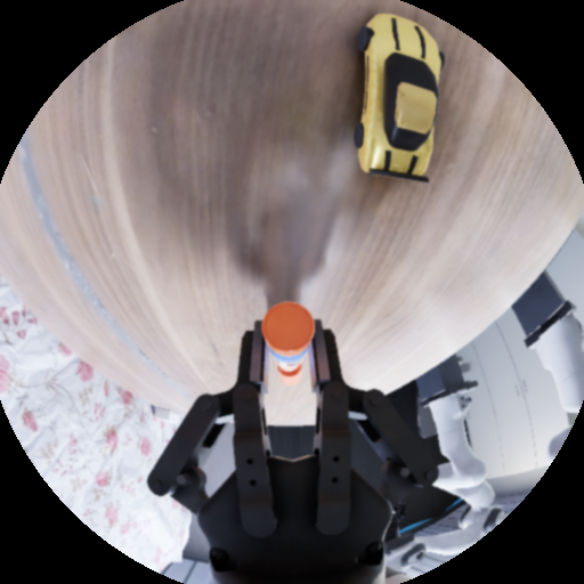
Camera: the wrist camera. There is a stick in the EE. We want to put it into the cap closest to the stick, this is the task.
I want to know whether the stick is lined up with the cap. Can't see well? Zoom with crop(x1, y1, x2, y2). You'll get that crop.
crop(240, 290, 360, 410)
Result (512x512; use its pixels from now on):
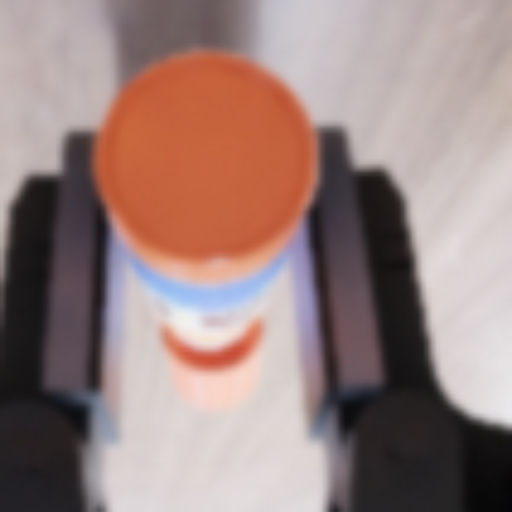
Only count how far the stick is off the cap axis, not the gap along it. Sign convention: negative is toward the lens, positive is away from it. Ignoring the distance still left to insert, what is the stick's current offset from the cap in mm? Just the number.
-3.9
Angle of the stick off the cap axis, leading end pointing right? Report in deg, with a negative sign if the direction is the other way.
0
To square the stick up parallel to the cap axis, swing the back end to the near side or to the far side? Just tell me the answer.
Far side
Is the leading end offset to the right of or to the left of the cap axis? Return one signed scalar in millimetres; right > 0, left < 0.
-0.5
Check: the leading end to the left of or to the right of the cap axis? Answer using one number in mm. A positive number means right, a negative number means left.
-0.5
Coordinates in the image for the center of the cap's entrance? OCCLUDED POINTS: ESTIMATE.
(211, 324)
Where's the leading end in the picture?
(208, 302)
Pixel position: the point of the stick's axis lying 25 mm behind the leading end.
(208, 284)
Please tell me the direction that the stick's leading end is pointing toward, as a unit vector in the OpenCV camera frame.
[-0.01, 0.45, 0.90]
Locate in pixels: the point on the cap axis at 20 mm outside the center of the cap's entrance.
(210, 292)
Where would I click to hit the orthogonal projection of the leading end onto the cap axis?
(209, 286)
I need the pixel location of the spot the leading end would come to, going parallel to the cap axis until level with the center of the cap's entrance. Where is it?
(210, 338)
